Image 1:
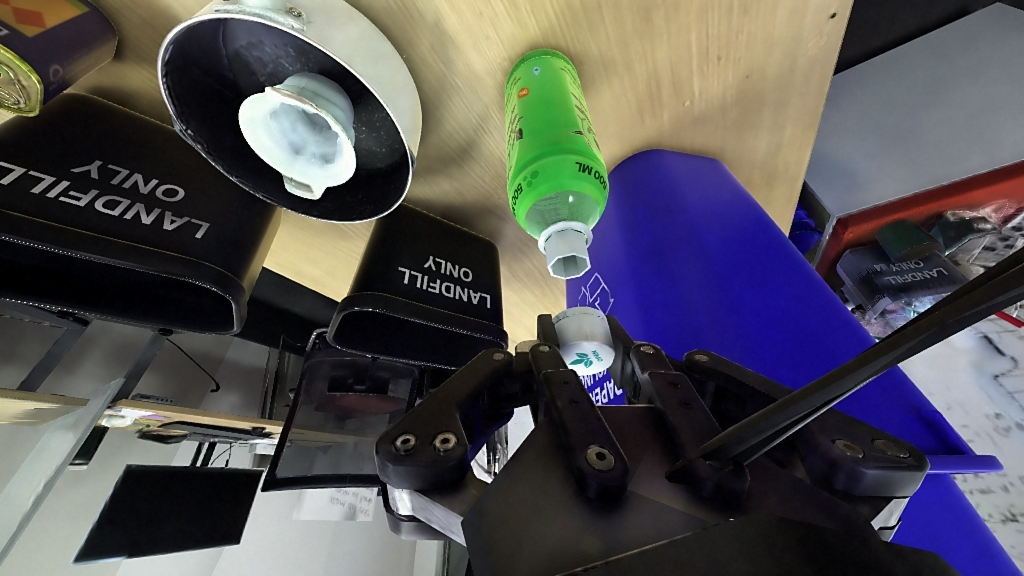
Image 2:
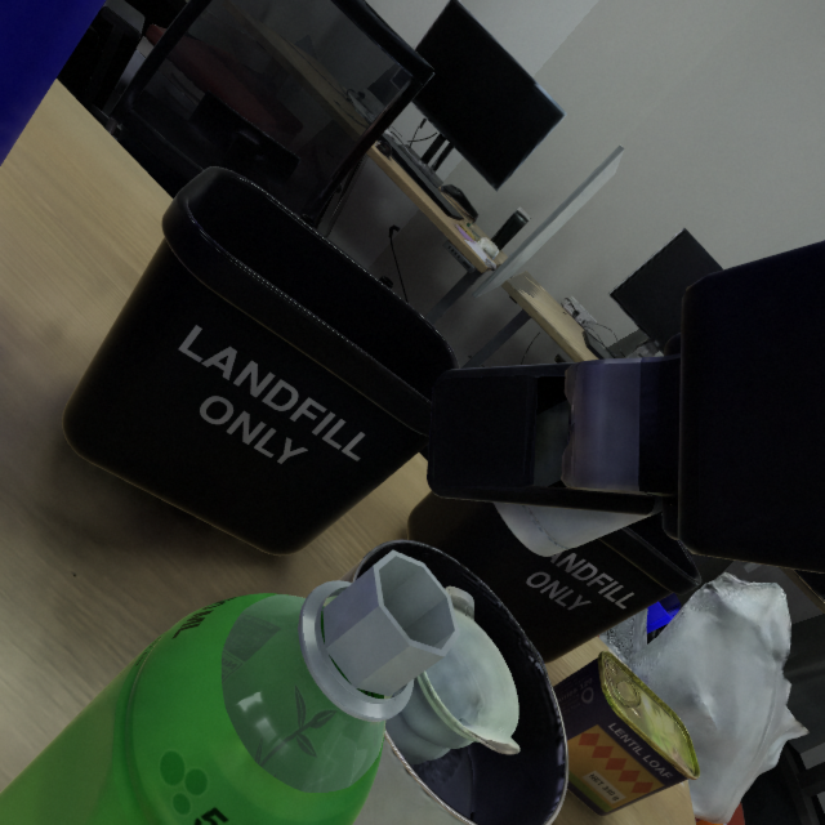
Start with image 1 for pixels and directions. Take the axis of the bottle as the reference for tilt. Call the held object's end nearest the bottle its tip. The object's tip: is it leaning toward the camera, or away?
away

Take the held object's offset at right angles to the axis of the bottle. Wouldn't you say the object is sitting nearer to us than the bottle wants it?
No

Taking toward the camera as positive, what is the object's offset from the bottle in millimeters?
-5.9 mm
